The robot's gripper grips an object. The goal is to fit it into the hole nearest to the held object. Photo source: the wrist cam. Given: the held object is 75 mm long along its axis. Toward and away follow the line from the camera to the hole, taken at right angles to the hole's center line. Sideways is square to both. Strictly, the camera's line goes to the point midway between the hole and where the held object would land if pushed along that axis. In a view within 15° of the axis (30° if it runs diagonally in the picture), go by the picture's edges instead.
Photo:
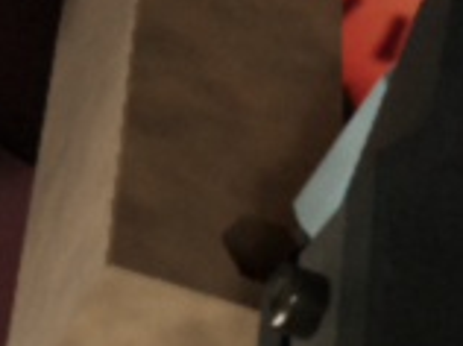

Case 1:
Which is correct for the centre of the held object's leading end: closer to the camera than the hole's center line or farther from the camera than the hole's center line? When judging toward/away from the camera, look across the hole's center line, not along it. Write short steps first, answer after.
Leading end at (312, 244), hole at (264, 251)
Gap along the axis ≈ 0.1 mm
Pushed straight in, it lands at (312, 245)
Its miss has a component of 31.3 px farther from the camera
Scale that way ≈ 6.65 px/mm
Offset = 31.3 / 6.65 = 4.7 mm
Answer: farther

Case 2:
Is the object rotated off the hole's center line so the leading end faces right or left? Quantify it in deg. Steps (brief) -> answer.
Leading end at (312, 244)
10 mm back along its center line: (358, 181)
If it were straight, that would be at (355, 181)
The difference has a component of 2.5 px right
At about 10.15 px/mm, that's 2.5 / 10.15 = 0.2 mm
Its back end leans asin(0.2 / 10) = 1° that way, so its leading end points left
Answer: 1° left
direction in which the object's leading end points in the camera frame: [-0.46, 0.68, 0.57]
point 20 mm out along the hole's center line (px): (352, 118)
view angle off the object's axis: 50°
